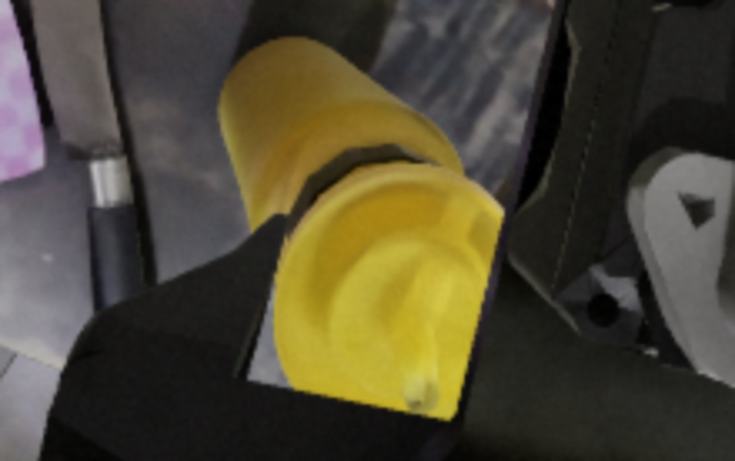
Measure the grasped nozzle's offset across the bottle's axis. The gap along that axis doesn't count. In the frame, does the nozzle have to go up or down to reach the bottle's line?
It has to go down in the frame.
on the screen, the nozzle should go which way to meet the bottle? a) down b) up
a
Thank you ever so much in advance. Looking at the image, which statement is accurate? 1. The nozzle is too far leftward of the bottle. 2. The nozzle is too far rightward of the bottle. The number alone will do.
1
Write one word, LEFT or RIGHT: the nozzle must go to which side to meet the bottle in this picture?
RIGHT
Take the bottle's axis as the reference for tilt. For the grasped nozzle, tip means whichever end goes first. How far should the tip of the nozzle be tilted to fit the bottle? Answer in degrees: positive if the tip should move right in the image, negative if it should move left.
-10.4°
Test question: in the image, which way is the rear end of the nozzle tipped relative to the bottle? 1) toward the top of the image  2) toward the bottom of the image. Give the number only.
1
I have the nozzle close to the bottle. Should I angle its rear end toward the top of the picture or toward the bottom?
Bottom
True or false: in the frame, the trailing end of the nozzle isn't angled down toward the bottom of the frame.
True
